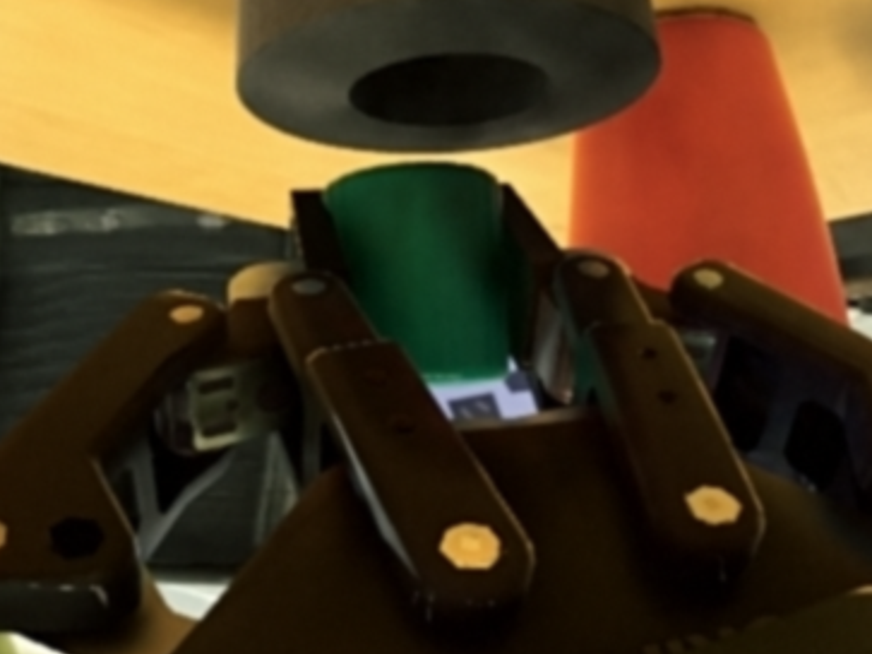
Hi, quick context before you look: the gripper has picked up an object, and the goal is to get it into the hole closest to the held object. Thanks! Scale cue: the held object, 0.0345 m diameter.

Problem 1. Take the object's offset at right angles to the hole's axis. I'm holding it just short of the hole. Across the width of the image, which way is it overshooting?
To the left.
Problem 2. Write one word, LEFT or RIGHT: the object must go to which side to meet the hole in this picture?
RIGHT
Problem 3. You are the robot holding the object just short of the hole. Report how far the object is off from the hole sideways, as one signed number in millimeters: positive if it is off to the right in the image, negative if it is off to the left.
-8.3 mm
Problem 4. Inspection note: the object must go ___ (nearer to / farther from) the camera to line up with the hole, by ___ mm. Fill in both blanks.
Nearer to, 13.8 mm
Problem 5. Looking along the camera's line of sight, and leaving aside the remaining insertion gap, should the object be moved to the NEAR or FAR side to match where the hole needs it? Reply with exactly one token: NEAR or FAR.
NEAR
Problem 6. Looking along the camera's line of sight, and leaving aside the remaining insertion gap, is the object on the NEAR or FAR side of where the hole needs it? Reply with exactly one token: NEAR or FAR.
FAR
